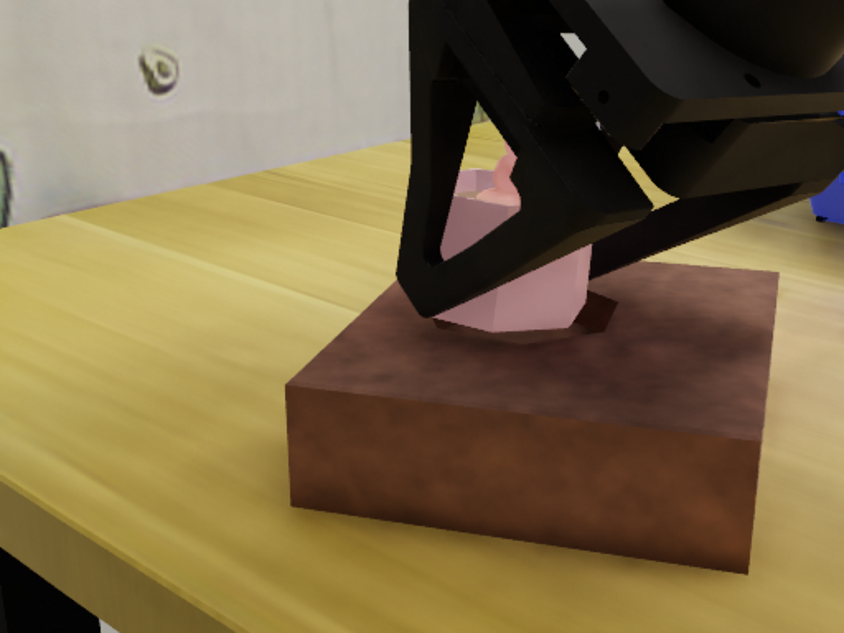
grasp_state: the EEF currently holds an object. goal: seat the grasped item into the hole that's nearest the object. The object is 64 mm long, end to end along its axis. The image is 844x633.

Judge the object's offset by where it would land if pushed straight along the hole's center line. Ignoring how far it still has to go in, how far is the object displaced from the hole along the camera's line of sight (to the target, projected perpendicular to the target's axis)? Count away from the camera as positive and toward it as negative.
-4.0 mm
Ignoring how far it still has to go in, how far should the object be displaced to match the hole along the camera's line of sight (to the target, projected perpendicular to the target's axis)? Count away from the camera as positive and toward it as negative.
+4.0 mm
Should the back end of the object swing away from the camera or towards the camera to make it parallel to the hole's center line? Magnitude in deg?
2° towards
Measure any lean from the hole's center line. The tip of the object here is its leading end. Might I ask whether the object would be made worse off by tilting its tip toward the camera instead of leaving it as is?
Yes
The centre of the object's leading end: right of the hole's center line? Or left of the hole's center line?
Left
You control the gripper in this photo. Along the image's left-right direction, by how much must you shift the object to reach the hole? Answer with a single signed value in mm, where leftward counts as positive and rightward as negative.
-6.9 mm
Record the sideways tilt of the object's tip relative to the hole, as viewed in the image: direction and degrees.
Left, 5°
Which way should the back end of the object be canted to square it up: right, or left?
It should be canted left.
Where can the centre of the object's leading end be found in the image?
(494, 303)
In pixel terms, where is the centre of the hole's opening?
(520, 307)
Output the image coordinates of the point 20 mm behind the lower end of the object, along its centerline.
(501, 229)
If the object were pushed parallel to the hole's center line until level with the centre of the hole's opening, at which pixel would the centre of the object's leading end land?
(494, 312)
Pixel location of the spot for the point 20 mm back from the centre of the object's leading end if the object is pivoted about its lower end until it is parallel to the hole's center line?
(495, 229)
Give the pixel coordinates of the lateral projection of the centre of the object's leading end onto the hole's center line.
(520, 298)
